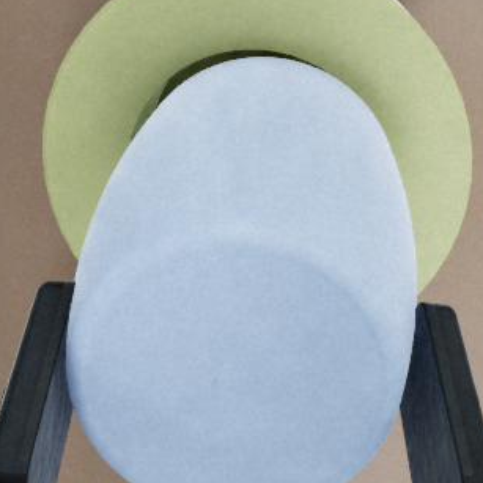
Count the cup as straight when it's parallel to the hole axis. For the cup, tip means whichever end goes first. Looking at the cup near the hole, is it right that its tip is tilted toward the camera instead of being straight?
No
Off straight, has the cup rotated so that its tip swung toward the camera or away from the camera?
Away from the camera
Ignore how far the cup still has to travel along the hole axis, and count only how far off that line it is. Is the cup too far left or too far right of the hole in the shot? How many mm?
Right, 3.4 mm
